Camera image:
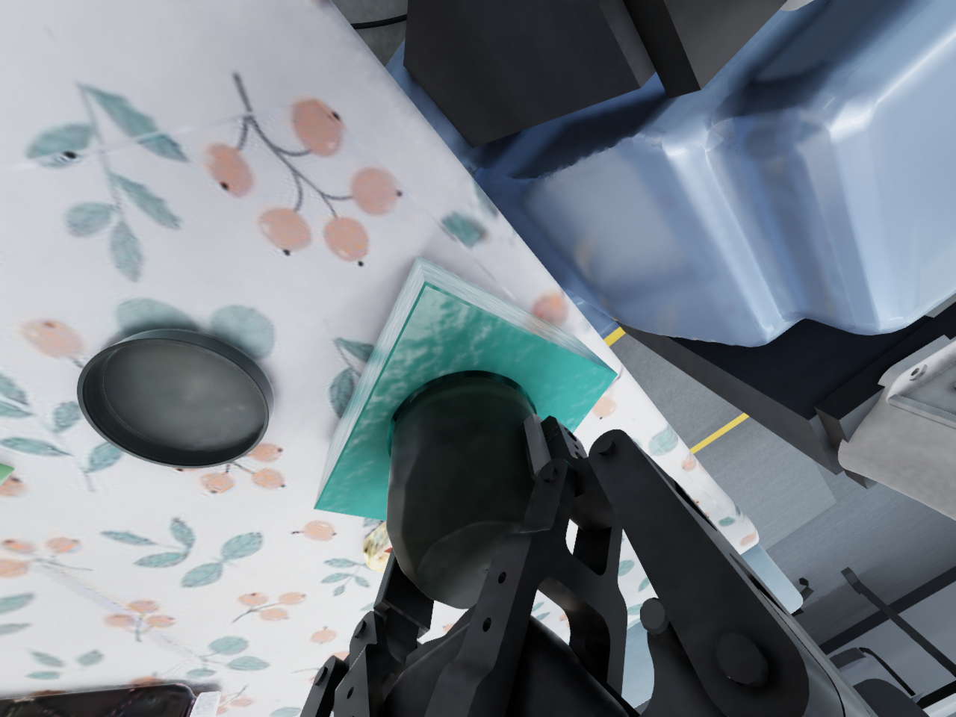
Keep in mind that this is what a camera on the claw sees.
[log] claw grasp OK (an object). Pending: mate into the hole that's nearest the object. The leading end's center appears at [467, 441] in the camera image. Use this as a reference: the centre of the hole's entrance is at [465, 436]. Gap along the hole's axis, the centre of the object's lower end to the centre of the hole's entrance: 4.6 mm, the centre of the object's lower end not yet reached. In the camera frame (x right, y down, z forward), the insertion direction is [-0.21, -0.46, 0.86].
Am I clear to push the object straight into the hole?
No. Swing the object's tail end 4° to the right and 4° further from the camera, pivoting on its leading end. Then slide it straight in.
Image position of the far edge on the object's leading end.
[481, 493]
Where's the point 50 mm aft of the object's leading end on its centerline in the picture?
[479, 524]
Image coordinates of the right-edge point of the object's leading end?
[538, 424]
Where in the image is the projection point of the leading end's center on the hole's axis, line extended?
[467, 442]
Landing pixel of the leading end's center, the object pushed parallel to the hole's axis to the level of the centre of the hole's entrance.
[465, 436]
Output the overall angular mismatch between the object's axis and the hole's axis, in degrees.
6°
